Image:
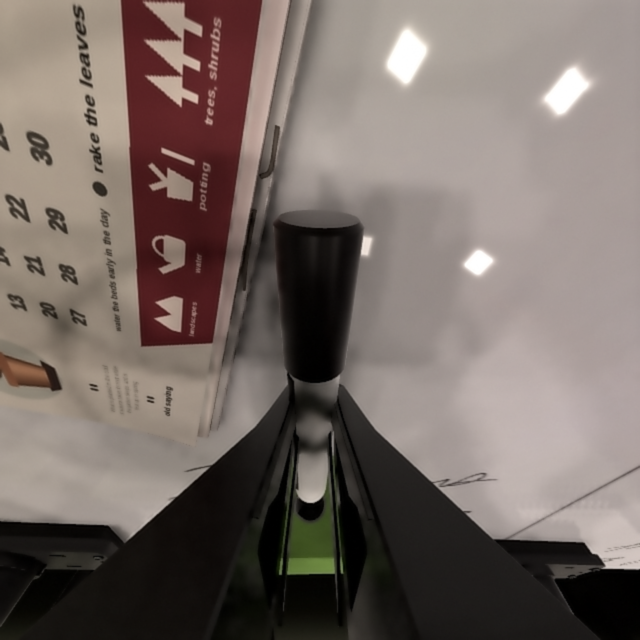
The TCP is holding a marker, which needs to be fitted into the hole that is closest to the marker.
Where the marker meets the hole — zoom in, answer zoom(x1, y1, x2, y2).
zoom(230, 410, 380, 560)
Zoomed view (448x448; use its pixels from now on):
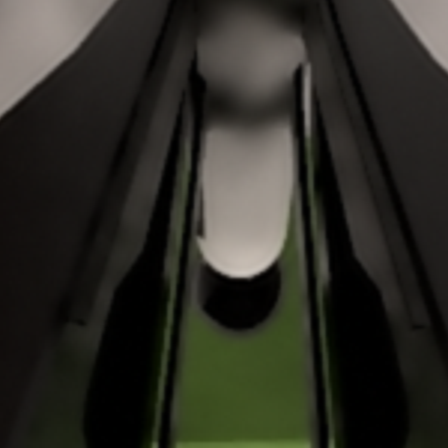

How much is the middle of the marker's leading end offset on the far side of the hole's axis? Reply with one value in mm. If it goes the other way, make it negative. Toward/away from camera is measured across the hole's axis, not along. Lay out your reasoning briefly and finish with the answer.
Leading end at (241, 225), hole at (238, 279)
Gap along the axis ≈ 31.7 mm
Pushed straight in, it lands at (238, 293)
Its miss has a component of 13.7 px to the near side
Scale that way ≈ 5.73 px/mm
Offset = 13.7 / 5.73 = 2.4 mm
So: -2.4

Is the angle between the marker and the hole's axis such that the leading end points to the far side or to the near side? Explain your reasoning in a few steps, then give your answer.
Leading end at (241, 225)
50 mm back along its center line: (245, 83)
If it were straight, that would be at (248, 72)
The difference has a component of 10.9 px to the near side
At about 6.64 px/mm, that's 10.9 / 6.64 = 1.6 mm
Its rear end leans asin(1.6 / 50) = 2° that way, so its leading end points to the far side
So: far side
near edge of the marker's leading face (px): (238, 280)
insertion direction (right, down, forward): [-0.04, 0.83, 0.55]
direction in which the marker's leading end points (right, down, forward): [-0.04, 0.82, 0.58]
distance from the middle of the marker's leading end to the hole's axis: 2.4 mm
